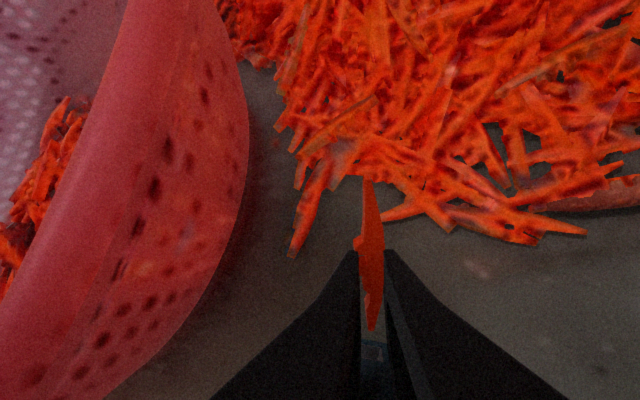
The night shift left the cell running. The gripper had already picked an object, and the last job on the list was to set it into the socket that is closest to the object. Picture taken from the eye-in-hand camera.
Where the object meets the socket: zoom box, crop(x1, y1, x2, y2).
crop(280, 210, 470, 400)
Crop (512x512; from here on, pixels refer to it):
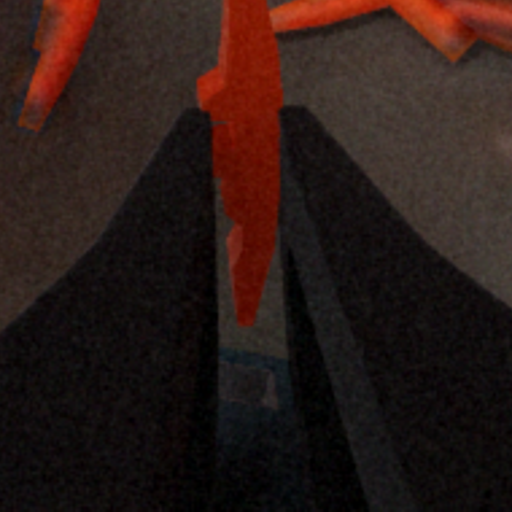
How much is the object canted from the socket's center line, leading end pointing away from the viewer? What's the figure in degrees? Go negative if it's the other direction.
13.6
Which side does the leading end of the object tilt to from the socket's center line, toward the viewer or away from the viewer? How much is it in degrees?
13.6 degrees away
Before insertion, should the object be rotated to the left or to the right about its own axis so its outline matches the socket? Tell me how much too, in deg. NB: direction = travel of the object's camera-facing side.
5.5 degrees left
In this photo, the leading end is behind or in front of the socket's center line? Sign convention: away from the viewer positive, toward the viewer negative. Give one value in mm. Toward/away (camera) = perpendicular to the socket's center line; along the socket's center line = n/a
-7.2
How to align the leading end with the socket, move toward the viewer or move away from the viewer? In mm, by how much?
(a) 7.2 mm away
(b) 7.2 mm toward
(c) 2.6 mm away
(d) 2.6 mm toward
a
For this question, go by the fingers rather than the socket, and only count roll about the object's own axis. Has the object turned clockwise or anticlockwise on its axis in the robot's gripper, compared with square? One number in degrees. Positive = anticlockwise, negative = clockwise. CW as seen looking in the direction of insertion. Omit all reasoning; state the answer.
6.0
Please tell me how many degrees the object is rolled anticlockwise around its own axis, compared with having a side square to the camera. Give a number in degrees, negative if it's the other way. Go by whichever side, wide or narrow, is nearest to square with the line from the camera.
7.9
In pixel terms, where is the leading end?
(243, 310)
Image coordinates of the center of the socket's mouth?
(228, 380)
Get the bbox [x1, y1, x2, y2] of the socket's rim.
[185, 355, 274, 407]
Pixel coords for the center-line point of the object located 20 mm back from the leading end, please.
(243, 158)
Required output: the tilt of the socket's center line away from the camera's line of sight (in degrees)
60.3
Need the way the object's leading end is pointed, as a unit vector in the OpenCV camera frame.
[0.05, 0.94, 0.33]
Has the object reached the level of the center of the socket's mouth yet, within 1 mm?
no
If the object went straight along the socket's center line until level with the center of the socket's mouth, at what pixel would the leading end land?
(224, 413)
